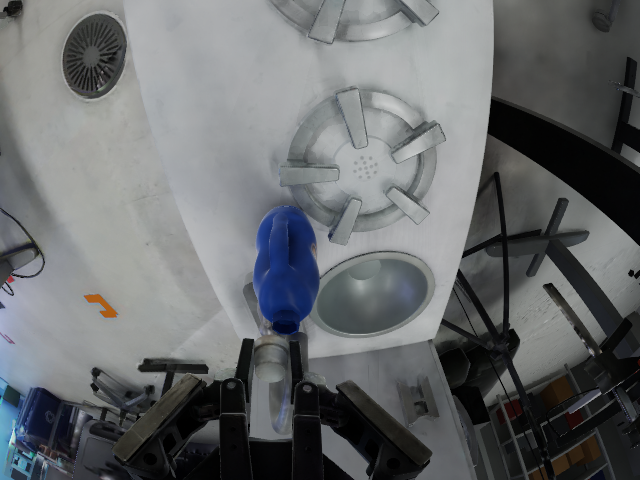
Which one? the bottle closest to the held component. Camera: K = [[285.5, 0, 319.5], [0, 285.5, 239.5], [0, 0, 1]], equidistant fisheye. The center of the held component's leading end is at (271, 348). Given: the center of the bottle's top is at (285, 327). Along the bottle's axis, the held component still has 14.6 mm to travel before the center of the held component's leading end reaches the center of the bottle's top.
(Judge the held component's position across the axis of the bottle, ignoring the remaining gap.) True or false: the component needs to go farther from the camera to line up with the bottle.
False

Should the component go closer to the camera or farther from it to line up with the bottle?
Closer

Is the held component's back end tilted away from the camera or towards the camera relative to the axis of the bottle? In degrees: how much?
Towards, 20°

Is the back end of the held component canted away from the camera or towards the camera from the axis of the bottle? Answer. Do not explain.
Towards

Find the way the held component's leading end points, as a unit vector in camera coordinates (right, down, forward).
[-0.11, -0.30, 0.95]

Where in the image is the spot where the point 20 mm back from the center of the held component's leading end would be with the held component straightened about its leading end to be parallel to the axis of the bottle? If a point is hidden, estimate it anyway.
(270, 375)

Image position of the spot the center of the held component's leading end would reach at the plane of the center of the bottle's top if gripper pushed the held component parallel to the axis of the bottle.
(272, 331)

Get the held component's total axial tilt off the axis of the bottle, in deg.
20°
